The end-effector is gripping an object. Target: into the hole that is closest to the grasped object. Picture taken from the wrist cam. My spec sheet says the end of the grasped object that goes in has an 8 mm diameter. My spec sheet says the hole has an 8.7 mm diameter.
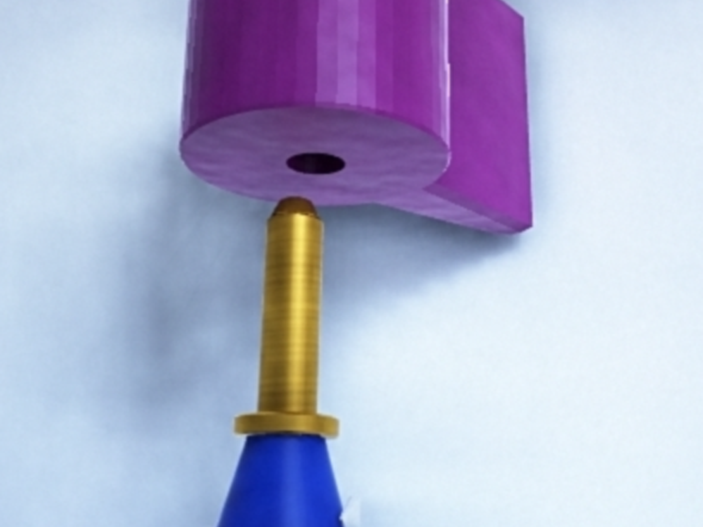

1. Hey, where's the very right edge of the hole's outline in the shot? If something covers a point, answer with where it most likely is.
(345, 165)

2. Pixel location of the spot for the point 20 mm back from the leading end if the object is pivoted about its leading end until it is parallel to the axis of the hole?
(291, 340)

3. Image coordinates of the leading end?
(295, 201)

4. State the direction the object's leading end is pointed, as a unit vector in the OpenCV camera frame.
[0.01, -0.96, 0.27]

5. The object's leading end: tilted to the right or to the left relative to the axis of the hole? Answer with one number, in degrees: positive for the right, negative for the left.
1

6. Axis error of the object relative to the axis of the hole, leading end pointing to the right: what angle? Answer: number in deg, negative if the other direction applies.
1

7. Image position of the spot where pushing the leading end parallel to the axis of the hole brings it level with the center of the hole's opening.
(297, 158)

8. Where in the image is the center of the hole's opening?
(315, 163)

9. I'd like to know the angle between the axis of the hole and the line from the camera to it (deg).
69

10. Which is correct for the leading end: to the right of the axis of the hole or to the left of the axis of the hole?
left

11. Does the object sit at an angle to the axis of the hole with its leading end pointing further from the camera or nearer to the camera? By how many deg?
2° further

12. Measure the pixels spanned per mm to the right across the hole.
6.8
